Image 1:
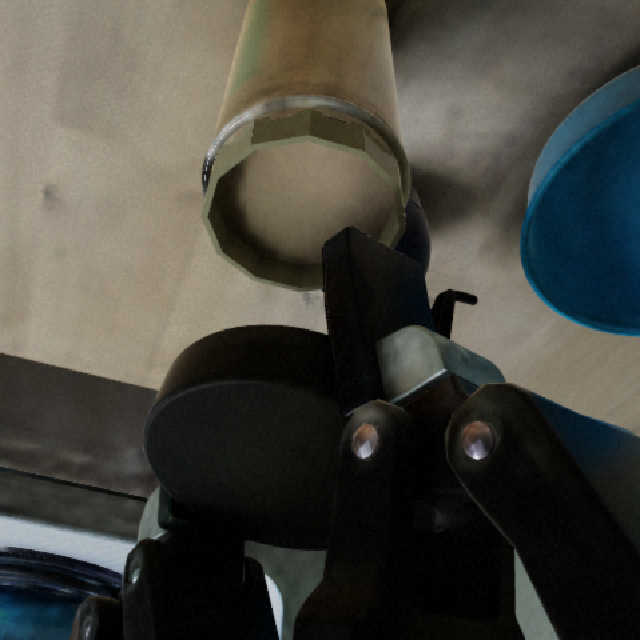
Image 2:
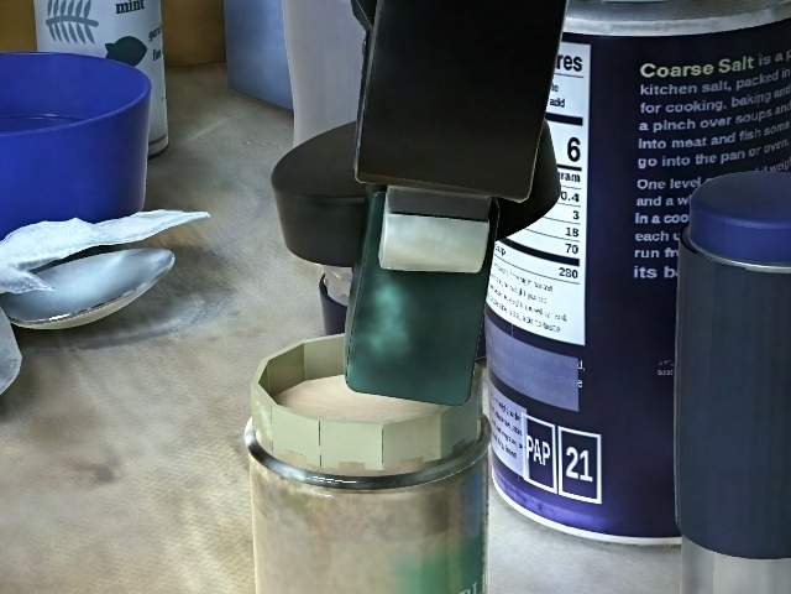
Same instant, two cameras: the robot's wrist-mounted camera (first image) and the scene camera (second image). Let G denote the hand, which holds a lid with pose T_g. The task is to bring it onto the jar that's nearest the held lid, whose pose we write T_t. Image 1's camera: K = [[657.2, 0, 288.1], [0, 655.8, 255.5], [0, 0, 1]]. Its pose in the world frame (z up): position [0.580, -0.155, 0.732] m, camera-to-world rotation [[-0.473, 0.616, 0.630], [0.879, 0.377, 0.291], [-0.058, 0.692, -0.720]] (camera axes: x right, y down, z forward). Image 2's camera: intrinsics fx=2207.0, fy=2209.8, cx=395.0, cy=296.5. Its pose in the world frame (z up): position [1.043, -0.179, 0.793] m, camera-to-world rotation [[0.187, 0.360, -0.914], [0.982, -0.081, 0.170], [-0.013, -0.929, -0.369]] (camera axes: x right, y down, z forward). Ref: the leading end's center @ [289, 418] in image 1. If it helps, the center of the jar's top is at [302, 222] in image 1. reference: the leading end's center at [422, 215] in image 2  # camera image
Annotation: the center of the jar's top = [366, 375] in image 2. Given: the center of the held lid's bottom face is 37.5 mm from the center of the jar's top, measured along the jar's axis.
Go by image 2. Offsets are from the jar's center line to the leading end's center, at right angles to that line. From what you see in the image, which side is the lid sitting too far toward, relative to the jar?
The right
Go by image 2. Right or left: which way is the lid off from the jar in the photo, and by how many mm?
Right, 11 mm
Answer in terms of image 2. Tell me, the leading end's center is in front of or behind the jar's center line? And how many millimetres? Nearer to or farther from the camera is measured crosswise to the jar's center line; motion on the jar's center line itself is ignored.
15 mm in front
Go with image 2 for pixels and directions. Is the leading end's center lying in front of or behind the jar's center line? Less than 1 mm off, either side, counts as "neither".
in front
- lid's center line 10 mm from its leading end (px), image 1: [278, 461]
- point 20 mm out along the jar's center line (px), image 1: [298, 289]
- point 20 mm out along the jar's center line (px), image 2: [364, 277]
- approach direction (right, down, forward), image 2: [0.01, 0.93, 0.37]
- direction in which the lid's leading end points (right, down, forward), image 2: [0.19, 0.91, 0.37]
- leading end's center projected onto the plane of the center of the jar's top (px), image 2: [424, 407]
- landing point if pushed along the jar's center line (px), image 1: [298, 280]
